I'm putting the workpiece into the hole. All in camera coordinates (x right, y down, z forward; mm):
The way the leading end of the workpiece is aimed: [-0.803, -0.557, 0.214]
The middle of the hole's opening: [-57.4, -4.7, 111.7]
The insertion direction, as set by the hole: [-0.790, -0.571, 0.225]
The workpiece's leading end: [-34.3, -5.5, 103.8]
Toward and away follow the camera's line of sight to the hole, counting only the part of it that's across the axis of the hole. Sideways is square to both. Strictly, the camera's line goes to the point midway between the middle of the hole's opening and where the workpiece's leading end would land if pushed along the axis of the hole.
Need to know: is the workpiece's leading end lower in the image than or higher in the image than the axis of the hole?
higher
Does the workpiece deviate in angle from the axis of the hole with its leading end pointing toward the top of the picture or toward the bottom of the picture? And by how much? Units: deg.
1 deg down
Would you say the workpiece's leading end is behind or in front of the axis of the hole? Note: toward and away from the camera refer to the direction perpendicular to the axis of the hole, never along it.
in front
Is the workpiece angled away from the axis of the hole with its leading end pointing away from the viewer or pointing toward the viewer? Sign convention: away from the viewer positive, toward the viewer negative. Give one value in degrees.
0
